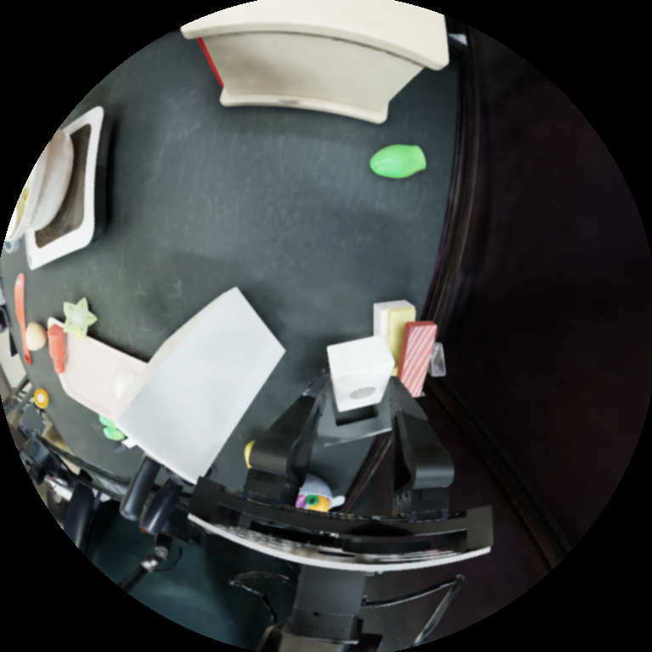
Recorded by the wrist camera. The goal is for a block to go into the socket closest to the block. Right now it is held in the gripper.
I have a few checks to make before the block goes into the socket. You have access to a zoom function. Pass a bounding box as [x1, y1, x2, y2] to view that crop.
[300, 330, 410, 440]
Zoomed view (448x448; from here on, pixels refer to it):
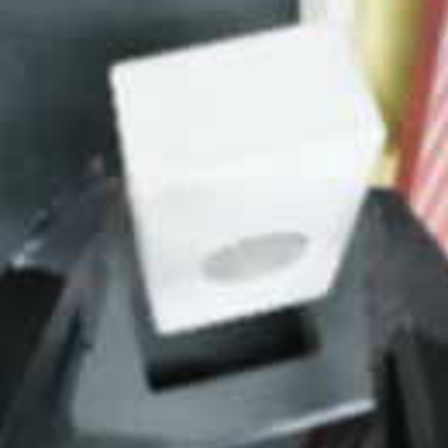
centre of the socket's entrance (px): (224, 321)
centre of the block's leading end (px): (232, 268)
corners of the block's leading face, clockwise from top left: (136, 240), (300, 202), (329, 295), (157, 337)
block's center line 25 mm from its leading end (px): (236, 222)
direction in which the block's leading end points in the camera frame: [0.08, 0.61, 0.79]
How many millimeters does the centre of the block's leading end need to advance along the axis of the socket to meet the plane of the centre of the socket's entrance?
Unclear when looking along the axis: probably 3 to 24 mm. A side view would settle it.
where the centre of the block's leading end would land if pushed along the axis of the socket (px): (229, 277)
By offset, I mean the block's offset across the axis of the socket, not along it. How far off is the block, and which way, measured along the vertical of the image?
9.9 mm toward the top
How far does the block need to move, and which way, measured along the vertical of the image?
9.9 mm toward the bottom
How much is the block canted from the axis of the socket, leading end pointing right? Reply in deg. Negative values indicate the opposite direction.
3
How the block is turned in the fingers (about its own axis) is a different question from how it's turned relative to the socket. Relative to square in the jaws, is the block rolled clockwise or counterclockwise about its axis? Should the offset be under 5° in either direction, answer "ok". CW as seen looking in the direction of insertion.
counterclockwise
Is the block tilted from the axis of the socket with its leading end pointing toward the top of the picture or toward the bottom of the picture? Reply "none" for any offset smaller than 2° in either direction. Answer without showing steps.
down
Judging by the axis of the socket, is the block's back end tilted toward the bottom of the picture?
no
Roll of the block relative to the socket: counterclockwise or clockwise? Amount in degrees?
1° clockwise
